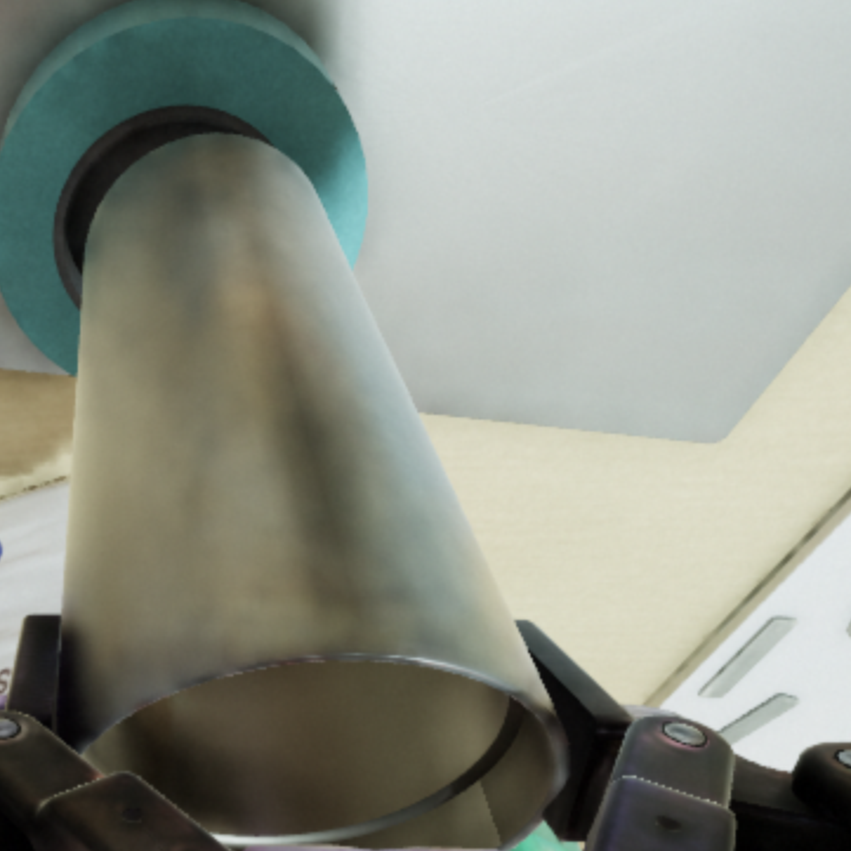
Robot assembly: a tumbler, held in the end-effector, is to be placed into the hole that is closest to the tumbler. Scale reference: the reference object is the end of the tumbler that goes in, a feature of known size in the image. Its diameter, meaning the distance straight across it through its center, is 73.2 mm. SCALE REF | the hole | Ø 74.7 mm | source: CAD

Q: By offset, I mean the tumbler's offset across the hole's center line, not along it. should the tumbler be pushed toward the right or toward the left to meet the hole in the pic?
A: toward the left
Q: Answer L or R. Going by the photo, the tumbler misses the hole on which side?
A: R
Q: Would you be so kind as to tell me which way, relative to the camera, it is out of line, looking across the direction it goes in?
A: Toward the camera
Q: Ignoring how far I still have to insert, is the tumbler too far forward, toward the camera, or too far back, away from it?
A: It's too far forward.
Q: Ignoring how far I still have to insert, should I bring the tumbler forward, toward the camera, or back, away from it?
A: I should bring it back.
